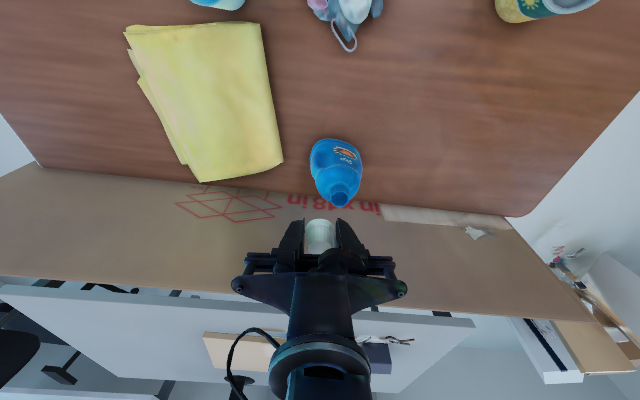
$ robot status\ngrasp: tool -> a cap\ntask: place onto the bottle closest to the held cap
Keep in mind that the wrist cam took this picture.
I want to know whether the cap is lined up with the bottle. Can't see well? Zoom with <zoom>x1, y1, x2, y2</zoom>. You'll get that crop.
<zoom>260, 160, 360, 260</zoom>
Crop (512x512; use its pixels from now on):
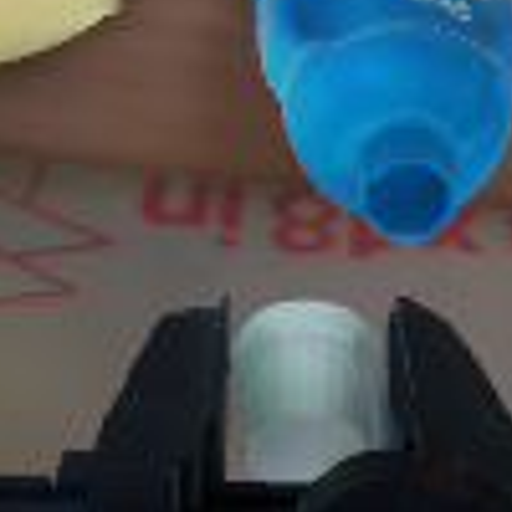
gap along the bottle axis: 3.6 cm

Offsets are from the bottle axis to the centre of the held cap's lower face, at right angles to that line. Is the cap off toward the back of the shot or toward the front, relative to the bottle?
Toward the back
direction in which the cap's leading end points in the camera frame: [0.01, -0.58, 0.81]
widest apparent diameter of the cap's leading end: 147 px
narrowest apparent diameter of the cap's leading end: 107 px
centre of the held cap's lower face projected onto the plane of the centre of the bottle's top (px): (311, 230)
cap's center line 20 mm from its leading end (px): (306, 439)
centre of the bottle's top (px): (409, 199)
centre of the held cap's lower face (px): (307, 352)
